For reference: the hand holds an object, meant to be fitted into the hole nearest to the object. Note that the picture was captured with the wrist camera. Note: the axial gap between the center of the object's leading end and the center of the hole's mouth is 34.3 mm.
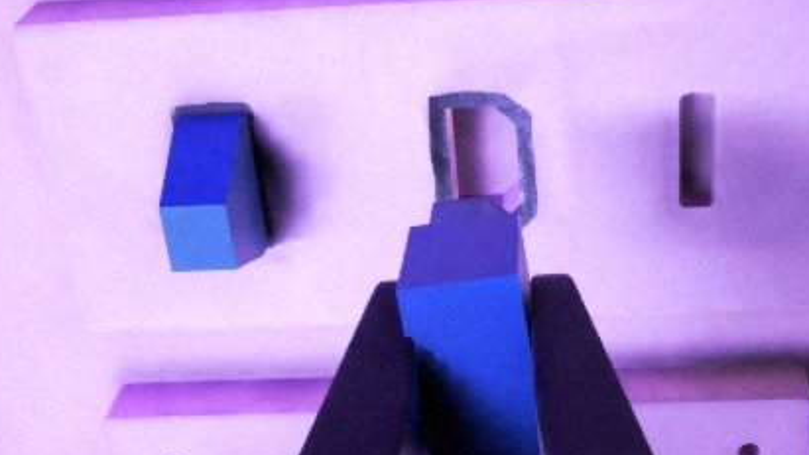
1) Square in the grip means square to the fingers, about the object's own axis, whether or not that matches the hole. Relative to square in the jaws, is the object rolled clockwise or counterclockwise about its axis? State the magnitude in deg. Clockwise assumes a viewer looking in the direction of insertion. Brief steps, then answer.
Across its leading end, its midline runs from (446, 273) to (520, 263)
Square in the fingers, that would run from (445, 269) to (520, 266)
So it's rolled about 5° counterclockwise
=> counterclockwise, 5 degrees
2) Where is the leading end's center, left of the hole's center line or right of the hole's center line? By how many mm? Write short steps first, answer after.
Leading end at (483, 268), hole at (484, 167)
Gap along the axis ≈ 34.3 mm
Pushed straight in, it lands at (492, 136)
Its miss has a component of 6.0 px right
Scale that way ≈ 7.31 px/mm
Offset = 6.0 / 7.31 = 0.8 mm
=> right, 0.8 mm
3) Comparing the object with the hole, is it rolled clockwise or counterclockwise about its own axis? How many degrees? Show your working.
Across its leading end, its midline runs from (446, 273) to (520, 263)
Matched to the hole, that would run from (445, 269) to (520, 266)
So it's rolled about 5° counterclockwise
=> counterclockwise, 5 degrees
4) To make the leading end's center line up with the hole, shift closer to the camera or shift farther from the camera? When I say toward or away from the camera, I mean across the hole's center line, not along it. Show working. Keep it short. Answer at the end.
Leading end at (483, 268), hole at (484, 167)
Gap along the axis ≈ 34.3 mm
Pushed straight in, it lands at (492, 136)
Its miss has a component of 31.8 px closer to the camera
Scale that way ≈ 6.55 px/mm
Offset = 31.8 / 6.55 = 4.9 mm
=> farther
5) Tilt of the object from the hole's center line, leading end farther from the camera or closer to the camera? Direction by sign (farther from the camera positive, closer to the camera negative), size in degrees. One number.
7
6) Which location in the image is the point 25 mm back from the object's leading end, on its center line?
(474, 378)
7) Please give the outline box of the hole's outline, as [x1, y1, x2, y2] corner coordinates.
[445, 106, 520, 227]
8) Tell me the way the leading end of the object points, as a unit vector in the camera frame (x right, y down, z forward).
[0.06, -0.36, 0.93]
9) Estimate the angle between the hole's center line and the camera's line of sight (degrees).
27 degrees
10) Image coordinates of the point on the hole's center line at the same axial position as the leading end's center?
(473, 303)
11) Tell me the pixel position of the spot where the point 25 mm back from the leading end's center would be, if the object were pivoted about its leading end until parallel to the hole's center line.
(473, 404)
